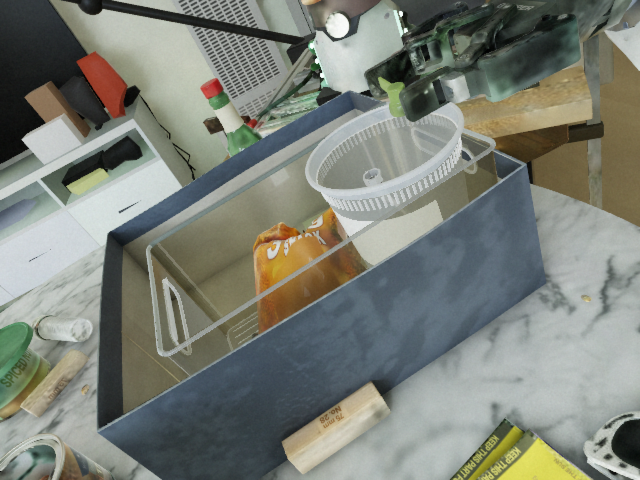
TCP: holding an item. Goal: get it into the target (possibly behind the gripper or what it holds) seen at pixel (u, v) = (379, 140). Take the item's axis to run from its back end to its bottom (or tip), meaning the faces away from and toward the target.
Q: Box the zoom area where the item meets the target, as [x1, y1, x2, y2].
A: [160, 0, 540, 380]
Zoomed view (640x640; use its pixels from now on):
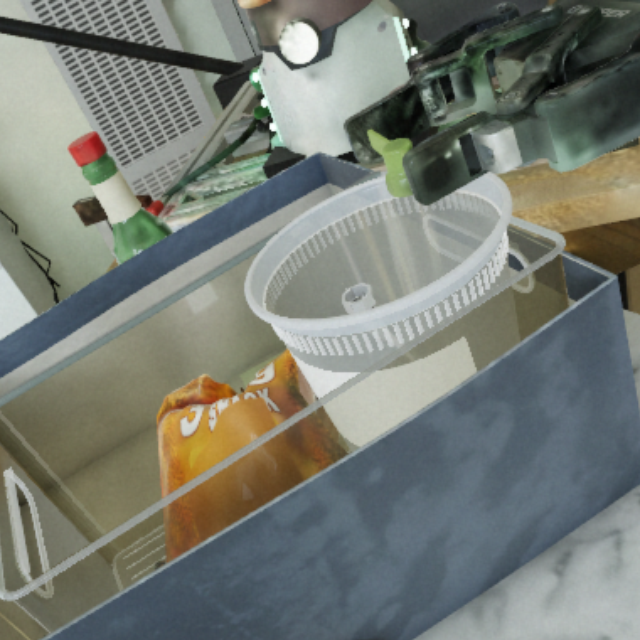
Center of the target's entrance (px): (369, 237)
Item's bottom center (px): (408, 189)
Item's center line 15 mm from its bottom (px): (399, 159)
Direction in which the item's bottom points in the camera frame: [0.37, 0.72, 0.59]
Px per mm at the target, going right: 2.4

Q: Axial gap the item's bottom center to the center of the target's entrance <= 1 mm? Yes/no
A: Yes
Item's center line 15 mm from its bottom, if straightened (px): (398, 159)
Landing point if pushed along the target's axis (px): (408, 190)

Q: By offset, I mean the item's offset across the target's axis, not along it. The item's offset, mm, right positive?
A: 22.3 mm

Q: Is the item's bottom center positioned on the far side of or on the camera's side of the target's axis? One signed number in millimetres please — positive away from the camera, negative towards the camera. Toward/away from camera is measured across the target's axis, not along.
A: 29.4

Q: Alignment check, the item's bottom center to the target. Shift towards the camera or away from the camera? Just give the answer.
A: Towards
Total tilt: 1.9°
